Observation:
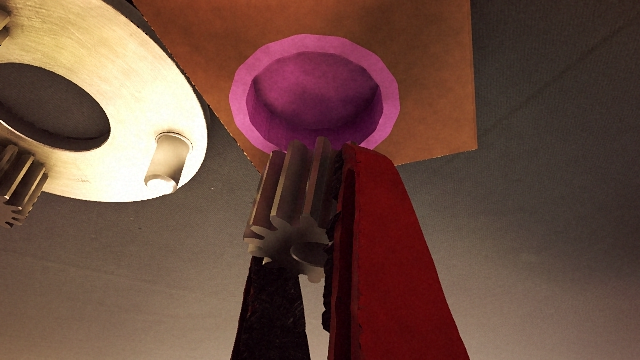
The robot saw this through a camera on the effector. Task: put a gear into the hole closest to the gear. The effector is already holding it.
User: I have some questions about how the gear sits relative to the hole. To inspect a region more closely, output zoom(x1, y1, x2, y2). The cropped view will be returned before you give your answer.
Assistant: zoom(180, 0, 490, 310)
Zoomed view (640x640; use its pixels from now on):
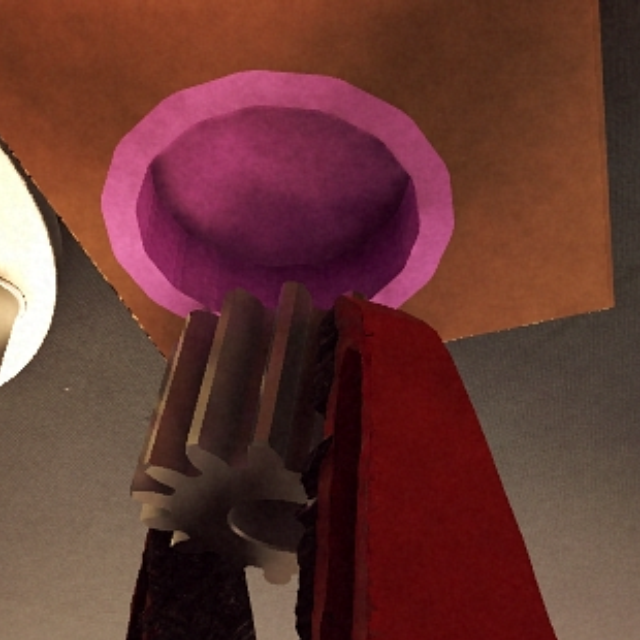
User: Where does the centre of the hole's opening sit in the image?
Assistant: [278, 229]
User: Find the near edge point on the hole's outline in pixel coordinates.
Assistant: [277, 104]
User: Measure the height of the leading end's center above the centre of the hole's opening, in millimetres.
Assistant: 24.4 mm
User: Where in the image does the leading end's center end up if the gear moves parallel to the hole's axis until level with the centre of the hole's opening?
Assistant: [310, 263]
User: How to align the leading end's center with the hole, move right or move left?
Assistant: left
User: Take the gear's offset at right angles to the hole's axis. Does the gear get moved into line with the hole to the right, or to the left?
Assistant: left
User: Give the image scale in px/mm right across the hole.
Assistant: 6.1
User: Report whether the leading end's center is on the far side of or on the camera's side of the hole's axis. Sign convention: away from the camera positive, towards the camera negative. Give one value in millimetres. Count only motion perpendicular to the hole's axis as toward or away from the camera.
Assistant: +7.4
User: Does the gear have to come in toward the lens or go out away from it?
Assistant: in
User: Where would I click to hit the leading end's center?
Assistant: [310, 375]
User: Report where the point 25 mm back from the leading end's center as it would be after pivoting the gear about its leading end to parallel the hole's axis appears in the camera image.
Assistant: [310, 524]
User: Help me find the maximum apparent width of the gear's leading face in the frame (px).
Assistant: 281 px
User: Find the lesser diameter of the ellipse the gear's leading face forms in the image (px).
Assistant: 164 px
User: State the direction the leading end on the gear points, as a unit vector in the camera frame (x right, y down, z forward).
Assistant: [0.15, -0.80, 0.58]
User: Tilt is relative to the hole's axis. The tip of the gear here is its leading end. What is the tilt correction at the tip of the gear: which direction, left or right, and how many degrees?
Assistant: Left, 7°
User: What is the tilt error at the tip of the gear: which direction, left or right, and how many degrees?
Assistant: Right, 7°
